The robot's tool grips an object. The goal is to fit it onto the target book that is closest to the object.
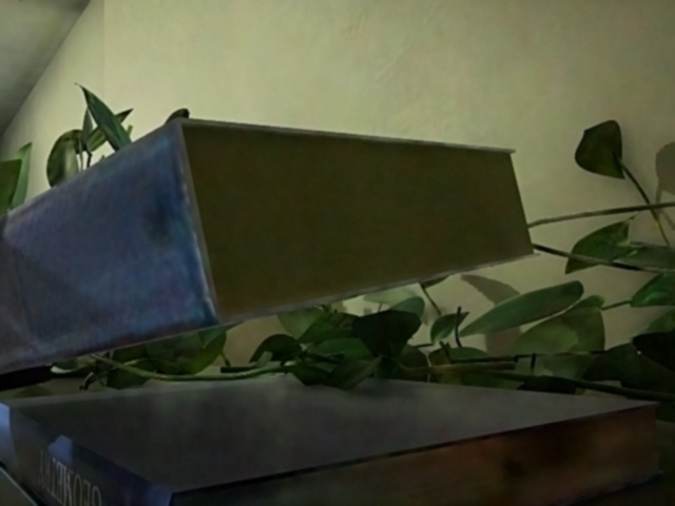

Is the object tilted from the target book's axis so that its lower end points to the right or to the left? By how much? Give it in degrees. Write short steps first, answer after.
Lower end at [219, 326]
50 mm back along its center line: [198, 221]
If it were straight, that would be at [218, 218]
The difference has a component of 20.0 px to the left
At about 2.18 px/mm, that's 20.0 / 2.18 = 9.2 mm
Its back end leans asin(9.2 / 50) = 11° that way, so its lower end points to the right
=> Right, 11 deg

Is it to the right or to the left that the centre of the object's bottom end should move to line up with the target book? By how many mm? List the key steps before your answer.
Lower end at [219, 326], target book at [281, 401]
Gap along the axis ≈ 35.6 mm
Pushed straight on, it lands at [221, 404]
Its miss has a component of 60.4 px to the left
Scale that way ≈ 2.2 px/mm
Offset = 60.4 / 2.2 = 27.5 mm
=> Right, 27.5 mm

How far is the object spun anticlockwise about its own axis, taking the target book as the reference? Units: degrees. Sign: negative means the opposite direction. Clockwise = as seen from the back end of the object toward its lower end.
16

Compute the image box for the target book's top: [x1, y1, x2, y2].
[1, 376, 642, 482]

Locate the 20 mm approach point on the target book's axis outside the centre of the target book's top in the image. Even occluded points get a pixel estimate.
[280, 357]

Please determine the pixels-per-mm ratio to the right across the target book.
2.2
